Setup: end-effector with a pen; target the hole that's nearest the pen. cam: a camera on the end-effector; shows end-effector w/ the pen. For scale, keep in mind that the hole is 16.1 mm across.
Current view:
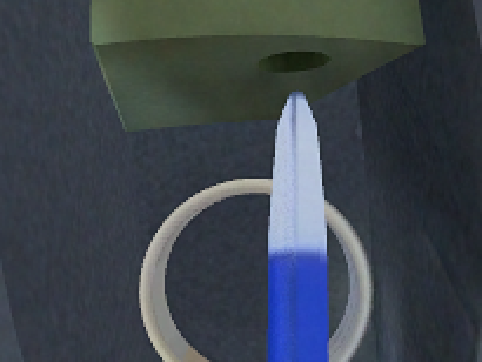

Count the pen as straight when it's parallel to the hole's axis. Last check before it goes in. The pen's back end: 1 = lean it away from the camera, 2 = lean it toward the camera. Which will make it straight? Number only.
1

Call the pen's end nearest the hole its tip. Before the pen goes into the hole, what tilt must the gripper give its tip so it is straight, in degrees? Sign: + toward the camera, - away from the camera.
+17°

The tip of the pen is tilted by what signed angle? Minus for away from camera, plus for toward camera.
-17°

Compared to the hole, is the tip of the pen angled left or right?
Right.

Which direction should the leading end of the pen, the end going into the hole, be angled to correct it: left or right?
left
